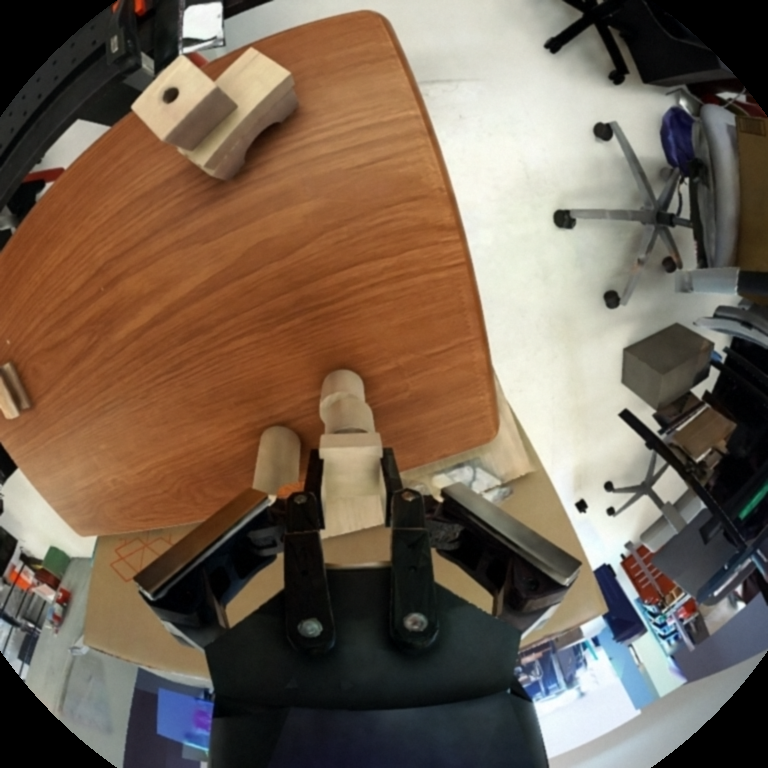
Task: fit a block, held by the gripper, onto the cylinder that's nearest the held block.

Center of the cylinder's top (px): (350, 448)
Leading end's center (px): (351, 457)
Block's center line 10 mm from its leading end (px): (351, 468)
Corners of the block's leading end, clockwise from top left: (320, 433), (379, 431), (380, 479), (325, 481)
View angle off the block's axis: 31°
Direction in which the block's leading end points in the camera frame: [-0.11, -0.31, 0.94]
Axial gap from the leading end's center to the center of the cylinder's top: 7.5 mm
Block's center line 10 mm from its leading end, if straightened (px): (352, 470)
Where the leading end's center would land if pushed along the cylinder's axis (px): (351, 448)
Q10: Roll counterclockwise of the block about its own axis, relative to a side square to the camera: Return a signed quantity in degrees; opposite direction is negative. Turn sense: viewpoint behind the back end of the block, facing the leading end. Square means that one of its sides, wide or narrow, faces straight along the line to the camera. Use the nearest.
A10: 1
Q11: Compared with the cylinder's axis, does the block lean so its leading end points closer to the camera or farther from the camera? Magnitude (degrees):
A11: 10° farther
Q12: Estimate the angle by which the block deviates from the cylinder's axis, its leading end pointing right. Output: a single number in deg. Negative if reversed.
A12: 0
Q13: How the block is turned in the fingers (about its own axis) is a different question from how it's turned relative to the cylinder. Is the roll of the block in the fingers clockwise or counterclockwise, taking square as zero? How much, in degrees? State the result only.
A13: 2° counterclockwise
